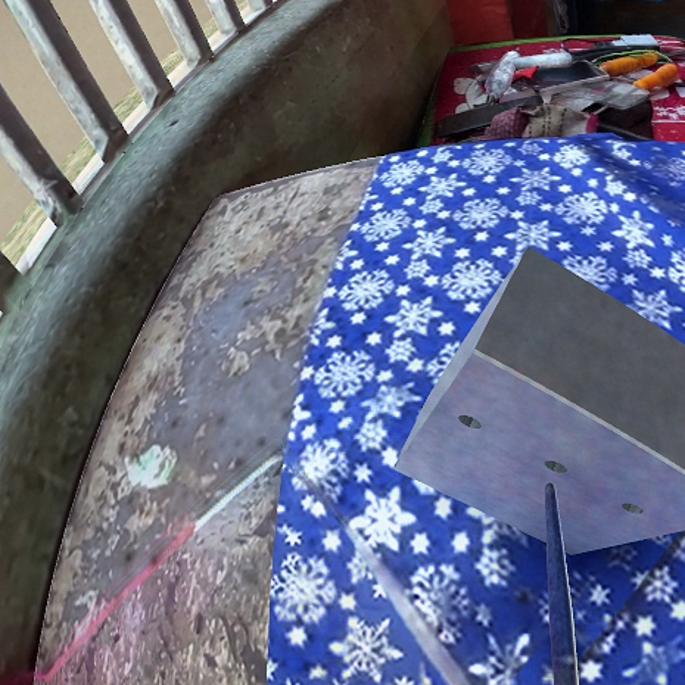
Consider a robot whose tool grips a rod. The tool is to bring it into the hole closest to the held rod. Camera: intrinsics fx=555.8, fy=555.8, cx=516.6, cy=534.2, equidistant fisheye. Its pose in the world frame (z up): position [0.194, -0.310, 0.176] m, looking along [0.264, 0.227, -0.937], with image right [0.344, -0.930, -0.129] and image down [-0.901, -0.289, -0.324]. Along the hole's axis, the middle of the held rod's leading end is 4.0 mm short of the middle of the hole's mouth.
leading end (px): (549, 482)
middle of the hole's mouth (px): (555, 466)
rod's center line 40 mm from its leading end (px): (565, 668)
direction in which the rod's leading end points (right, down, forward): [-0.05, -0.91, 0.41]
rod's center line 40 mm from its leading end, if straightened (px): (482, 659)
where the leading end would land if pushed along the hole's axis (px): (555, 466)
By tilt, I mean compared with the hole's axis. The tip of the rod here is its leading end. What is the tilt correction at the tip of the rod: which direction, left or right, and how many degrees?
Right, 22°
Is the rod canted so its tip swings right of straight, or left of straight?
Left
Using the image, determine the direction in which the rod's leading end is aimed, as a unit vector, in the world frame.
[0.91, 0.40, -0.08]
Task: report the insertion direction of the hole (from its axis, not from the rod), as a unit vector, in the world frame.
[1.00, 0.00, 0.00]
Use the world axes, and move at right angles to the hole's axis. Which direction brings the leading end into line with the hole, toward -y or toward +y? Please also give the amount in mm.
0.0 mm
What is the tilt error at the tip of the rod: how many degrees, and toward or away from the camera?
10° away from the camera
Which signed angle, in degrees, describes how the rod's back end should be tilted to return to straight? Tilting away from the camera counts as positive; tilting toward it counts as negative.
+10°
